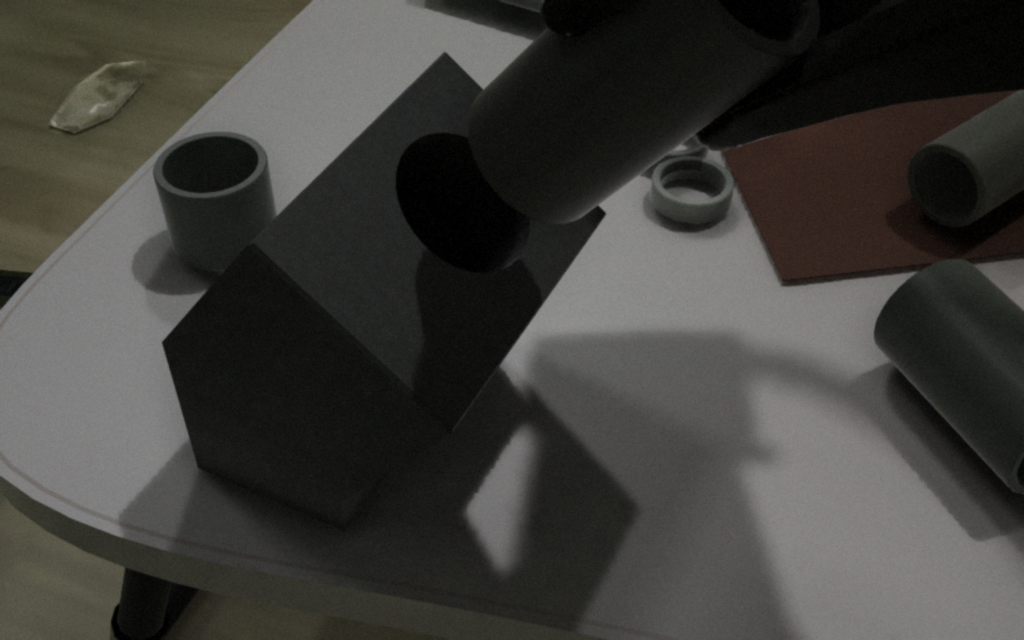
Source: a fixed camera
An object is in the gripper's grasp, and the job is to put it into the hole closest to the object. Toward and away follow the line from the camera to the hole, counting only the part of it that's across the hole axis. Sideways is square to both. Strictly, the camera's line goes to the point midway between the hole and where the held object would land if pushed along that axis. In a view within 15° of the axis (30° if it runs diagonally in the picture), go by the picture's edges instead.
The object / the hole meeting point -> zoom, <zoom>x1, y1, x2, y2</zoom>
<zoom>390, 0, 880, 490</zoom>
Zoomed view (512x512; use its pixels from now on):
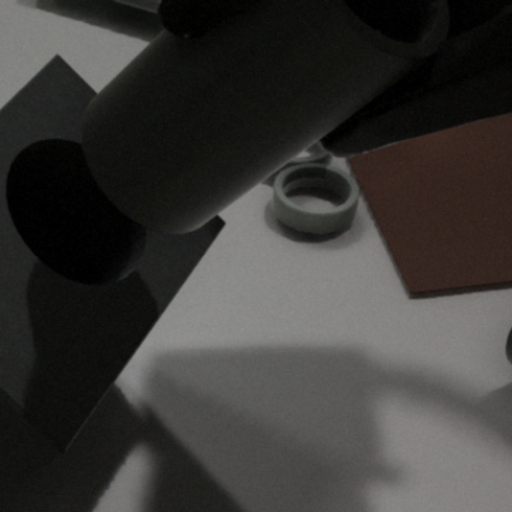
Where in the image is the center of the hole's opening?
[78, 210]
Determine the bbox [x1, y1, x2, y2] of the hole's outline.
[6, 138, 146, 285]
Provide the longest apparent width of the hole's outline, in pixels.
164
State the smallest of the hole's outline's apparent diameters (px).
118
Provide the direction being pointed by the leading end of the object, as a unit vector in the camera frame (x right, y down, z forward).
[-0.55, 0.37, 0.75]
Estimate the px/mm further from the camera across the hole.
4.3
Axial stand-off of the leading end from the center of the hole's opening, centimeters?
2.21 cm
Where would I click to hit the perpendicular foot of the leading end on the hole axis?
[150, 146]
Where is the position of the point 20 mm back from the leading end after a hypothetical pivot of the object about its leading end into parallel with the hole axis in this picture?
[228, 92]
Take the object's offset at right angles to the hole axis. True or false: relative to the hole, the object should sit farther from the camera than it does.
True
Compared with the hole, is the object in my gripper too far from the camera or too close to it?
It's too close to the camera.
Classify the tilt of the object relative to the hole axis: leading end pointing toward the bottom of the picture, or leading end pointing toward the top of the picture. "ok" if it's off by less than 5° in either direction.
ok
